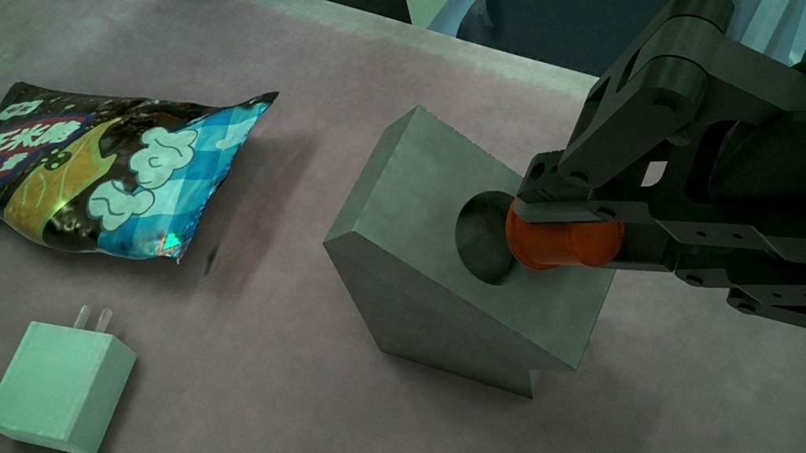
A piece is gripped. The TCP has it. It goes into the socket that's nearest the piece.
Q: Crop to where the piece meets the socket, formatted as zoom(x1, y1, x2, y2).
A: zoom(410, 130, 670, 390)
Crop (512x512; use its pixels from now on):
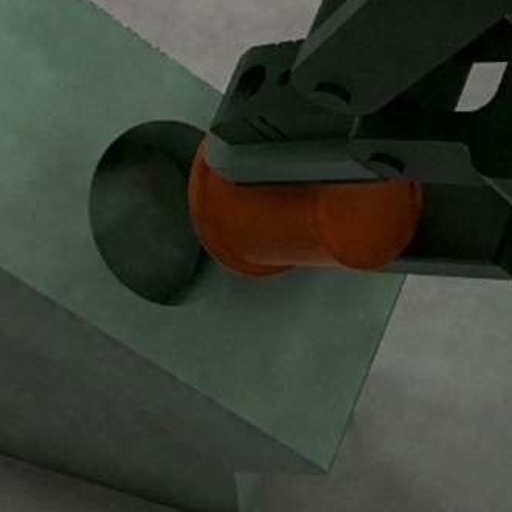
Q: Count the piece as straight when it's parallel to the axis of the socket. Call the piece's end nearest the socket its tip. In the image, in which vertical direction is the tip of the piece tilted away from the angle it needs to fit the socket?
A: Up
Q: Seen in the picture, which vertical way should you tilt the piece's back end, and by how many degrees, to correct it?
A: Up, 14°
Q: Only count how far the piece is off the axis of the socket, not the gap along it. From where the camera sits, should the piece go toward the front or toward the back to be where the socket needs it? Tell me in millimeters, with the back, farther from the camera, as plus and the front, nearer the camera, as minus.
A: -15.3 mm
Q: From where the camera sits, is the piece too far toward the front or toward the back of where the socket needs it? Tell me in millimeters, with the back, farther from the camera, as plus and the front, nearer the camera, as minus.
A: +15.3 mm
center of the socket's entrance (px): (172, 212)
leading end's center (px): (260, 188)
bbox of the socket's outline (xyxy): [89, 120, 252, 306]
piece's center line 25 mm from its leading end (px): (355, 201)
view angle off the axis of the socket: 32°
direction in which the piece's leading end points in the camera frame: [-0.44, -0.08, 0.89]
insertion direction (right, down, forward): [-0.40, 0.15, 0.91]
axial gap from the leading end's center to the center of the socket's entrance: 5.4 mm
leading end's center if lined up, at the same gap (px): (189, 208)
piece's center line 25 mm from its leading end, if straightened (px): (348, 165)
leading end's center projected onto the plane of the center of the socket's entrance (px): (243, 193)
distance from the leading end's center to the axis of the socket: 15.3 mm
